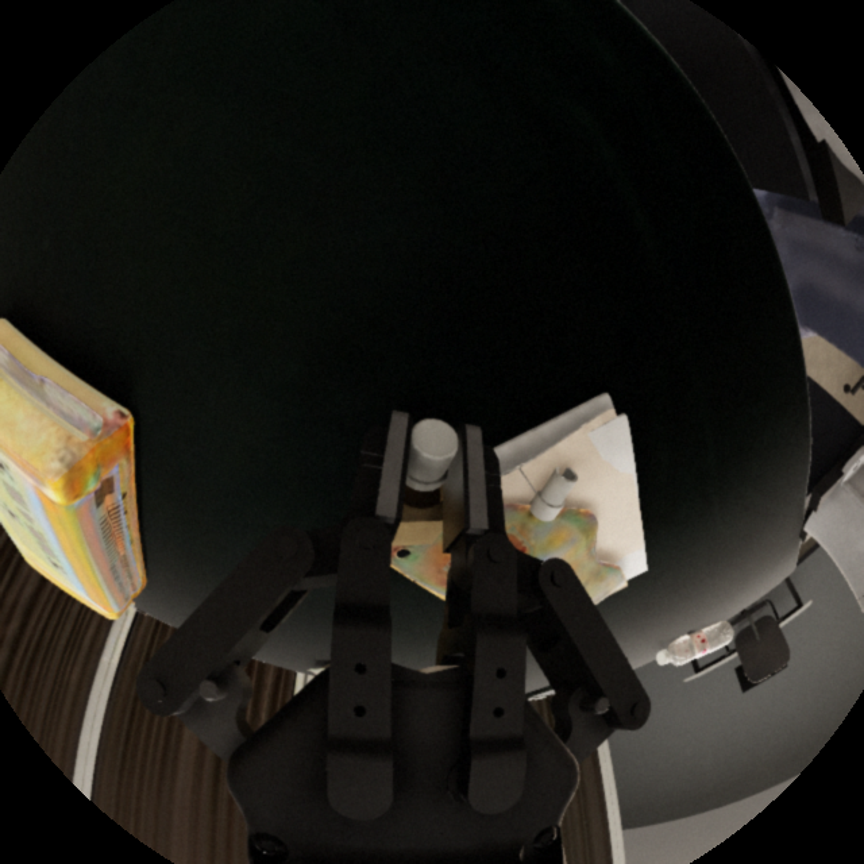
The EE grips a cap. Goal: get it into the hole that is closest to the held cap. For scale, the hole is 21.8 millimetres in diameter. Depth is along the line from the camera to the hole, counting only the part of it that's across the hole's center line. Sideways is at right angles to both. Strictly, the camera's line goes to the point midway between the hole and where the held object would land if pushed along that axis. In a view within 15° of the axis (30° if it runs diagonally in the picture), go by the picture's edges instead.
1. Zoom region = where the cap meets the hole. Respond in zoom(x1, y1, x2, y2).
zoom(340, 430, 480, 570)
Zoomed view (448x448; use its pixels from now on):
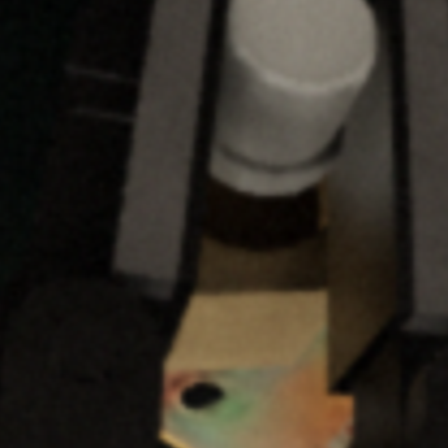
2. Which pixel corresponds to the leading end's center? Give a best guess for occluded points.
[262, 120]
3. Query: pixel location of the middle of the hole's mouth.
[250, 159]
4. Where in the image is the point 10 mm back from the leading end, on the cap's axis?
[282, 72]
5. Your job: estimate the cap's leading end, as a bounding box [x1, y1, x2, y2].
[178, 48, 343, 197]
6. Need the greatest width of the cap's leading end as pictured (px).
170
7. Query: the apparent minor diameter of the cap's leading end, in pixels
144
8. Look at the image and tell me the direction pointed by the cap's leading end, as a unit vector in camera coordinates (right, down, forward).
[-0.23, 0.57, 0.79]
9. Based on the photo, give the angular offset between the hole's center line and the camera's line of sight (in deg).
31.4
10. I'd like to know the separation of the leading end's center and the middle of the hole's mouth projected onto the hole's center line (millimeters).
3.6
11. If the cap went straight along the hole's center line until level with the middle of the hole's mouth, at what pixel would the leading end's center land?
[254, 136]
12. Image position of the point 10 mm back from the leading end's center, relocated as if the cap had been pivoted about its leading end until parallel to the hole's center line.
[285, 70]
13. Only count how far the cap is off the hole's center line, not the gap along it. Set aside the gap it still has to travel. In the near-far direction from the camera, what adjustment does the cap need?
Move it nearer the camera.
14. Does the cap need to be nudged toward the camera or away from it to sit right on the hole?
Toward it
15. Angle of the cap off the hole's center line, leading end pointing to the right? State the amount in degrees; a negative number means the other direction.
1.0
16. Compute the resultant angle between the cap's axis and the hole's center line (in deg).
2.0
